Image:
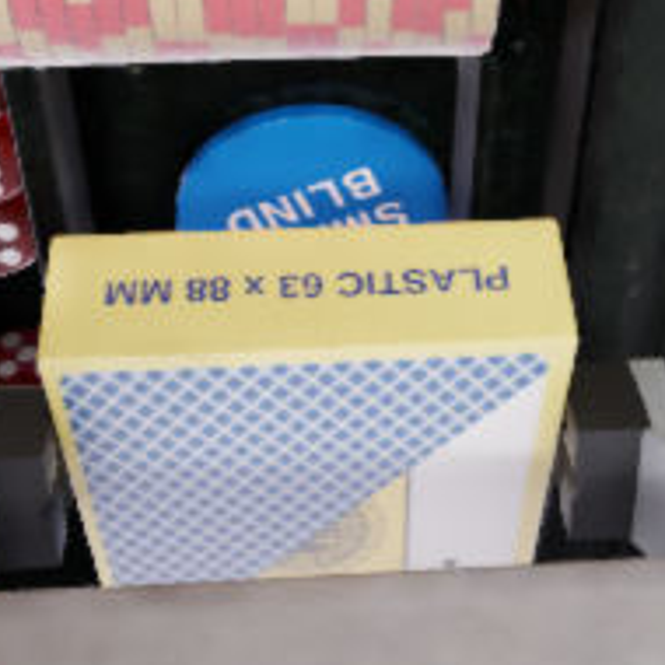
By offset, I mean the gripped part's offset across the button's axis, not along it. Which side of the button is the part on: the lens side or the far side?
the lens side

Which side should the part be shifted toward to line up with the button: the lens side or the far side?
the far side

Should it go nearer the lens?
No

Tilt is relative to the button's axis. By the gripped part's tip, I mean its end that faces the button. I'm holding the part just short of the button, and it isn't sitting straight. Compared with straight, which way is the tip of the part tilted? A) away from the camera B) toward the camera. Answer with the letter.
B

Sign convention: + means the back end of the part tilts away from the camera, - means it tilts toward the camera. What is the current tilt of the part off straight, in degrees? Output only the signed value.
+6

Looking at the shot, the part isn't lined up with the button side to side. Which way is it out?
Left

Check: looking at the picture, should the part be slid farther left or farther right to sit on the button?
Farther right

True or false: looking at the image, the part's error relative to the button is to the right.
False
